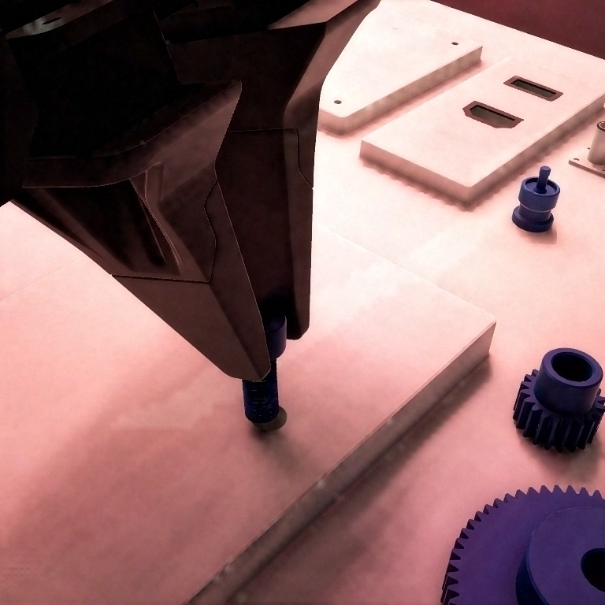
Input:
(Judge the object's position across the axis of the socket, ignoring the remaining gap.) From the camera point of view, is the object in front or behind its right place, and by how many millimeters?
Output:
In front, 1.7 mm

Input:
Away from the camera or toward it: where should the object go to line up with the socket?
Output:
Away from it

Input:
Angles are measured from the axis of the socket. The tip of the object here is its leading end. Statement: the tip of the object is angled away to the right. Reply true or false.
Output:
true

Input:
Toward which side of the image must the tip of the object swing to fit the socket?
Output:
Left

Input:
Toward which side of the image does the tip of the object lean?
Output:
Right

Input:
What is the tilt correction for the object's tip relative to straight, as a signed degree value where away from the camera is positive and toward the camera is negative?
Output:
+3°

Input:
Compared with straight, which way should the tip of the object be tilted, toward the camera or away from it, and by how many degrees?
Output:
Away from the camera, 3°

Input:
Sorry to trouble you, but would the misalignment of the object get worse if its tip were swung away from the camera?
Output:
No

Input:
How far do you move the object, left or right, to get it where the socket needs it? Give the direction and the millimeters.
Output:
1.7 mm right
